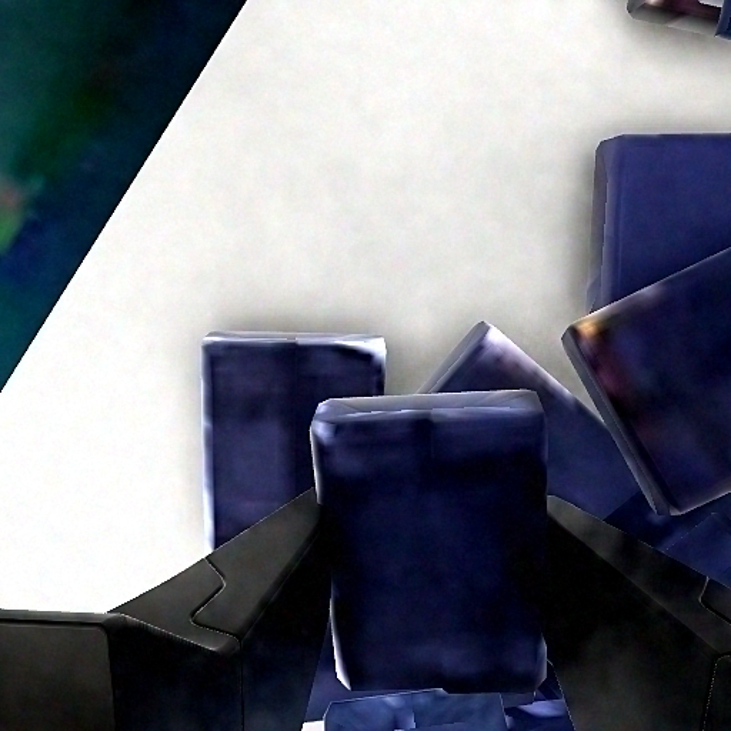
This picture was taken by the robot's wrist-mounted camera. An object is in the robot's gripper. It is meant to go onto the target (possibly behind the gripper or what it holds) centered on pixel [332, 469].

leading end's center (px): [434, 522]
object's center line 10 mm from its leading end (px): [436, 557]
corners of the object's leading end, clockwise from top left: [322, 396], [536, 386], [536, 636], [347, 639]
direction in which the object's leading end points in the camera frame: [0.07, -0.30, 0.95]
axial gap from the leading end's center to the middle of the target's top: 13.5 mm
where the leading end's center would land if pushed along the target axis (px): [424, 489]
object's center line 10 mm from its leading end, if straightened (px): [444, 552]
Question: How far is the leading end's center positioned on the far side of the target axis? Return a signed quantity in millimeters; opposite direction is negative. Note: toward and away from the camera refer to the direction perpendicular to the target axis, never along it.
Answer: 6.8
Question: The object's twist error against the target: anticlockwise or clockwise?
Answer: The twist error is anticlockwise.
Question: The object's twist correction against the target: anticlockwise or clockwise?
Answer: The twist correction is clockwise.
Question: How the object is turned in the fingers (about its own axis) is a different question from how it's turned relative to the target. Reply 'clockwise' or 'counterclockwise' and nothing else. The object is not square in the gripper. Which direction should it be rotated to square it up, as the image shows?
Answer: clockwise
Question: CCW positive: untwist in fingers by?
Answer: -6°
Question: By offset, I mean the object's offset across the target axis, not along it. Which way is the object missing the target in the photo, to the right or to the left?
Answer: It's missing it to the right.
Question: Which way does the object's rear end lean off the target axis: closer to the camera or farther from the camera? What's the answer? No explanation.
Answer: farther
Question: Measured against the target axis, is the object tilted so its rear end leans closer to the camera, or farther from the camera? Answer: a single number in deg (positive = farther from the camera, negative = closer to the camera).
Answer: 3
